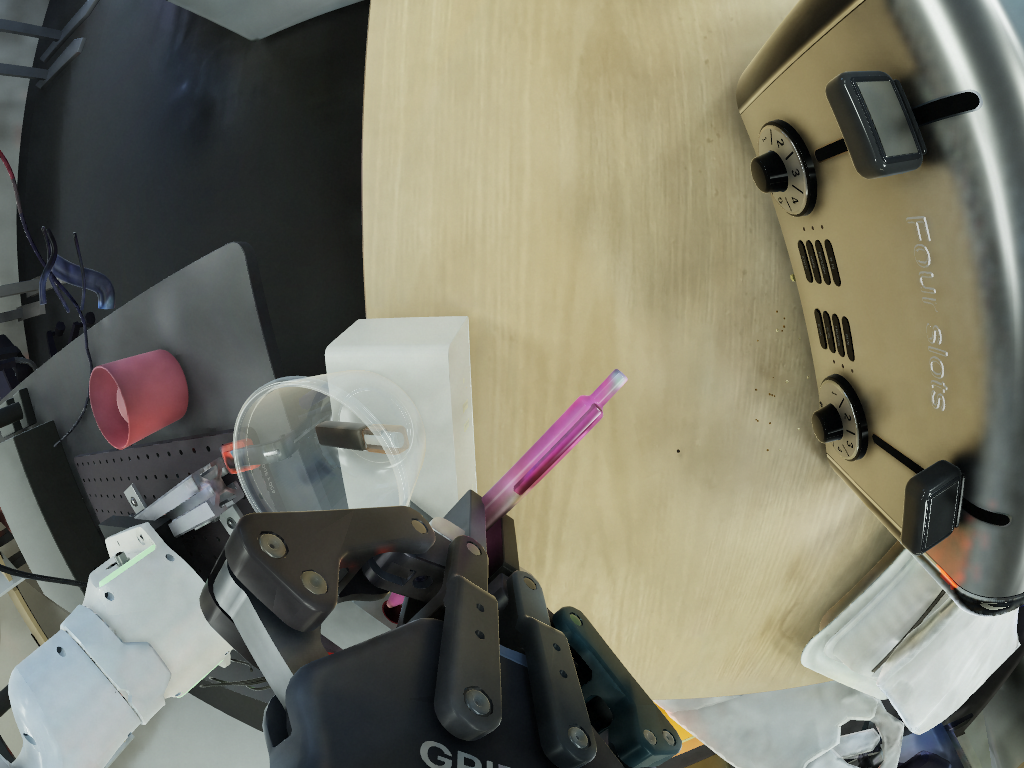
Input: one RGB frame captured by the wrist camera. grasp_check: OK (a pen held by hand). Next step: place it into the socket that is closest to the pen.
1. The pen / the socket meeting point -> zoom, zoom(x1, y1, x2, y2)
zoom(330, 560, 430, 660)
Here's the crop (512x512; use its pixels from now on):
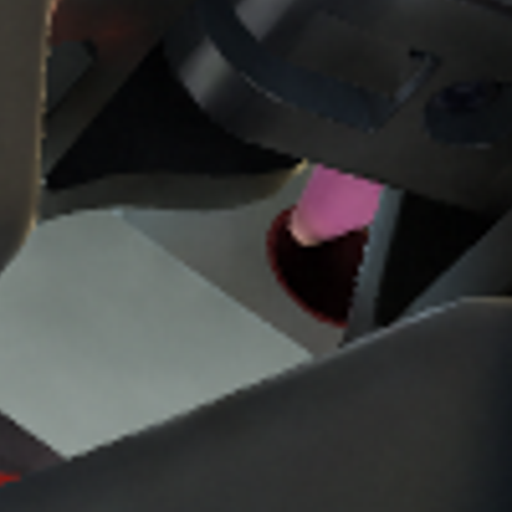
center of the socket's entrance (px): (332, 266)
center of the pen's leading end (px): (301, 233)
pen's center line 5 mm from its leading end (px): (329, 207)
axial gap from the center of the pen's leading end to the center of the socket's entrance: 3.4 mm
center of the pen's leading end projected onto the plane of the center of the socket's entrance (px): (282, 248)
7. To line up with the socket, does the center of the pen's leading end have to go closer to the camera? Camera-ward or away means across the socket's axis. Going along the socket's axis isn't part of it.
no
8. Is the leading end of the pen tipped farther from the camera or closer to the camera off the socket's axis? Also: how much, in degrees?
closer, 4.5°
